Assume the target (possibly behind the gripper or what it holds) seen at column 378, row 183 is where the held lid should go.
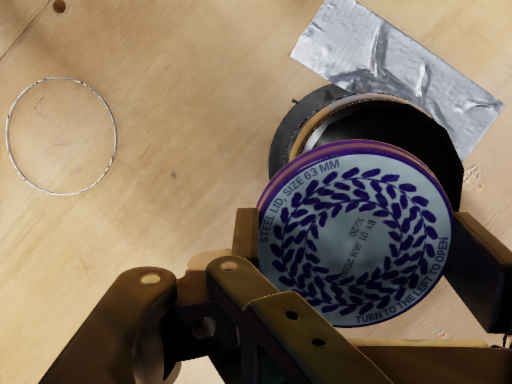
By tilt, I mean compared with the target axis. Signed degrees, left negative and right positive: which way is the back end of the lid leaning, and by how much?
+7.5°
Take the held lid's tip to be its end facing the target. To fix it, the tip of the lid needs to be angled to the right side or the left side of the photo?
It needs to be angled to the right side.
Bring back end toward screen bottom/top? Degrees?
Toward screen top, 16.3°
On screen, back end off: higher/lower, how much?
Lower, 16.3°
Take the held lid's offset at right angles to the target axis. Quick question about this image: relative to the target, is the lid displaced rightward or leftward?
It's displaced leftward.
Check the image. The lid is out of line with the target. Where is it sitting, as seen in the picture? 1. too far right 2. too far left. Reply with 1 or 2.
2
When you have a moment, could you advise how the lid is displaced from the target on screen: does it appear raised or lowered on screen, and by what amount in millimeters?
Lowered, 16.2 mm
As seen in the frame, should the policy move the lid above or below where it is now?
Above
